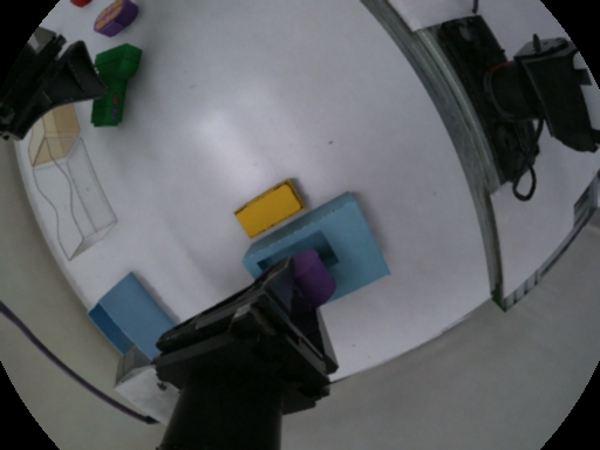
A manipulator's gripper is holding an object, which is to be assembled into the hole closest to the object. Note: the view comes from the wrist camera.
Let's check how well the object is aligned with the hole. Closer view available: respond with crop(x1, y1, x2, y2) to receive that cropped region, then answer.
crop(220, 210, 360, 350)
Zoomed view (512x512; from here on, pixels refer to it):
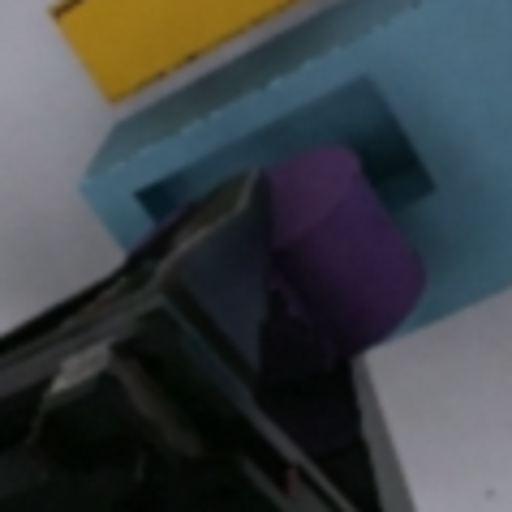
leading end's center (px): (281, 224)
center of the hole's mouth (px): (283, 193)
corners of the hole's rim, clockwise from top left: (132, 193), (368, 70), (438, 190), (209, 296)
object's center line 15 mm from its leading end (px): (271, 262)
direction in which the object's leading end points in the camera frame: [0.15, -0.40, 0.90]
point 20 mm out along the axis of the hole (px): (277, 234)
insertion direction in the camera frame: [0.05, -0.32, 0.95]
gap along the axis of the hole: 5 mm
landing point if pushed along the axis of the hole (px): (283, 214)
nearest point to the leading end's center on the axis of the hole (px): (282, 202)
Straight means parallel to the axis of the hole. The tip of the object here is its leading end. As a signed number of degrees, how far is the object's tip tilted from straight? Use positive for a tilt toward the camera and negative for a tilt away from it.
+6°
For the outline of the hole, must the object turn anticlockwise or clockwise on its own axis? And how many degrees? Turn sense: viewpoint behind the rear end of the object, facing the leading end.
0°
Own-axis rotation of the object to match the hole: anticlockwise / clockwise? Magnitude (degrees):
0°
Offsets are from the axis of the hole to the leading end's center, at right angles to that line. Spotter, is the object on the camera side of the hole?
No
